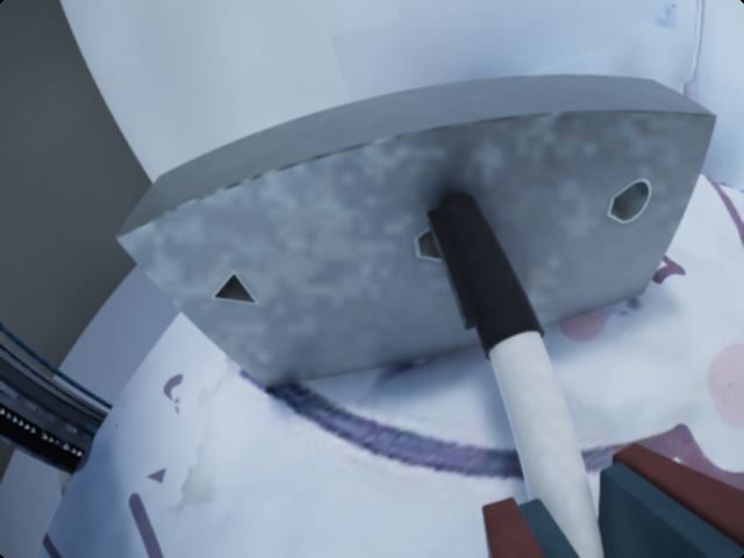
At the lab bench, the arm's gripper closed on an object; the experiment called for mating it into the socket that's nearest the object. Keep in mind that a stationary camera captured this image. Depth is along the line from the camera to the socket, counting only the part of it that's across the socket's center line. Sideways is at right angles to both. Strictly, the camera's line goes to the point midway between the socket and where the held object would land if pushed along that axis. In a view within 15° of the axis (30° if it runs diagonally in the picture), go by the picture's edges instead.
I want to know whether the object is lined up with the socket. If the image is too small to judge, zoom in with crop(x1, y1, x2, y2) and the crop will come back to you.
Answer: crop(240, 40, 630, 430)
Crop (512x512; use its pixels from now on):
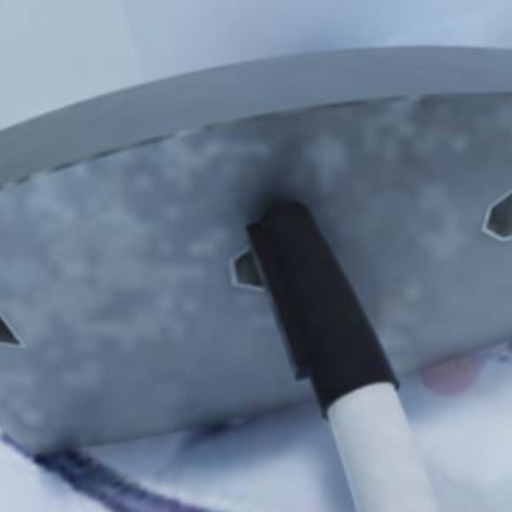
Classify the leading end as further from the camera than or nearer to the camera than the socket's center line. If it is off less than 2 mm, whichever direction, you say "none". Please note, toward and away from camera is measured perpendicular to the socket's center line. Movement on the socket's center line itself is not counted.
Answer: Nearer
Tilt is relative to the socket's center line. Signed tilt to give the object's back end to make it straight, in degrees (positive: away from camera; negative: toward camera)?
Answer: -6°
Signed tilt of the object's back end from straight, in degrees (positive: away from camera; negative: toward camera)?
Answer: +6°
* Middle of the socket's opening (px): (277, 262)
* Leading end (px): (278, 222)
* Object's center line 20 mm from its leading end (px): (319, 314)
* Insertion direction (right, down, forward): [-0.10, -0.73, 0.68]
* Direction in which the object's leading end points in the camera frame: [-0.14, -0.79, 0.60]
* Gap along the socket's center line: 1.9 mm
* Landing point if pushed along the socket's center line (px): (275, 216)
